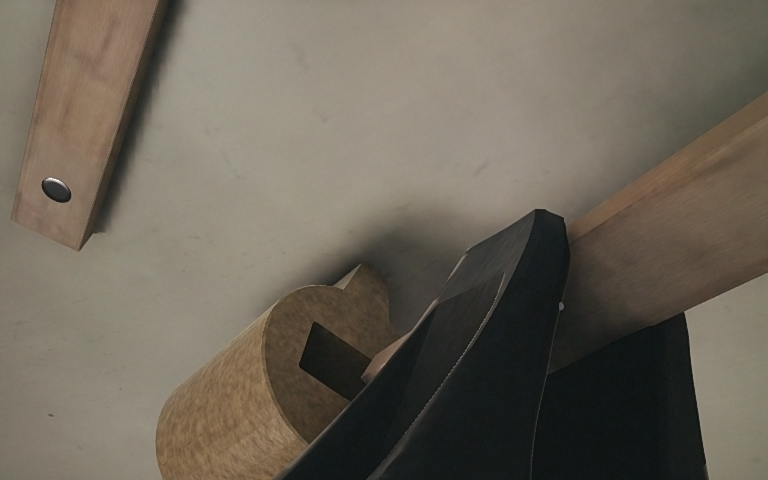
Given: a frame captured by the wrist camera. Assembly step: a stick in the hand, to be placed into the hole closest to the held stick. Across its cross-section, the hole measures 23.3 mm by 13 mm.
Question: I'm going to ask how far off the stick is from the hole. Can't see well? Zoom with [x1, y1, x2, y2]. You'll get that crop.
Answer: [210, 200, 490, 480]
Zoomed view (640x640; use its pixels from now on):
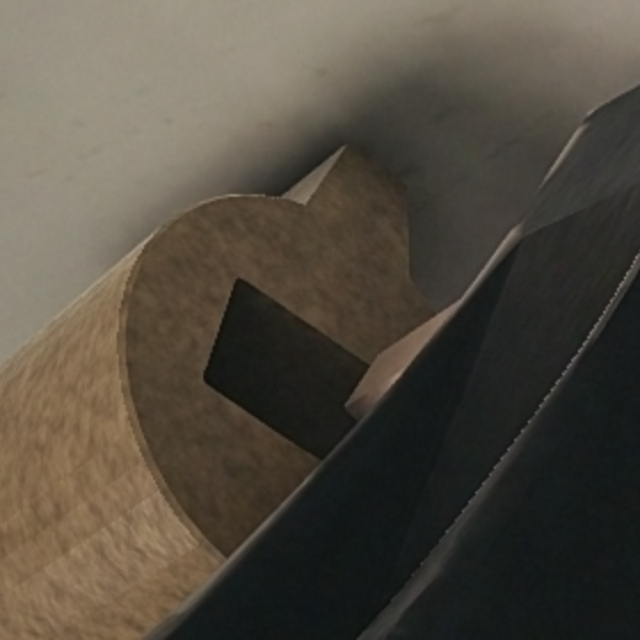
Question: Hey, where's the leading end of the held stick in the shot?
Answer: (430, 443)
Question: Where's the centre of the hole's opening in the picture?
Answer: (319, 393)
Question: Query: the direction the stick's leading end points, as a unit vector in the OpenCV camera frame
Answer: [-0.50, 0.45, 0.74]
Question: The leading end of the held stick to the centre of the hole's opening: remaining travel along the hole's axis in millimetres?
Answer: 5 mm
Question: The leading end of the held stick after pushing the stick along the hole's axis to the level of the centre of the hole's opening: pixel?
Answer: (399, 462)
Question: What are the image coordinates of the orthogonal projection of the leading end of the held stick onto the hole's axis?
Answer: (349, 373)
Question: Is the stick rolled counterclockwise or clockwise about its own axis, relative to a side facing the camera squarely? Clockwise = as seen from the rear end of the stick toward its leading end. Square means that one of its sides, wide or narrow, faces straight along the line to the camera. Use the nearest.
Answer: counterclockwise
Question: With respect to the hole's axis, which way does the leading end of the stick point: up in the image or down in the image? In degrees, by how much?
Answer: 0°
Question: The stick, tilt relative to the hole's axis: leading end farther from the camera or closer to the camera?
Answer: farther
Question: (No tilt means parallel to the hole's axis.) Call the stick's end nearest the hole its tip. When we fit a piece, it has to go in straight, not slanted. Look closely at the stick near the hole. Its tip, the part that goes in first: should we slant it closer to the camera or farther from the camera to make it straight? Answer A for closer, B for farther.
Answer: A
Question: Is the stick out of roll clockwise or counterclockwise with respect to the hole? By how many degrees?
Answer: clockwise, 13°
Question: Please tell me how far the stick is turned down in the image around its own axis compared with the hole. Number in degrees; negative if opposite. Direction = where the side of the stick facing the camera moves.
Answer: -13
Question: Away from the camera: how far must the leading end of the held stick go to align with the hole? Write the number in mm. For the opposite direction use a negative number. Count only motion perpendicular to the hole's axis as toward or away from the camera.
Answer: -4
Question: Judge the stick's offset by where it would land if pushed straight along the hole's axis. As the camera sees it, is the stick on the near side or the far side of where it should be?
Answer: the far side
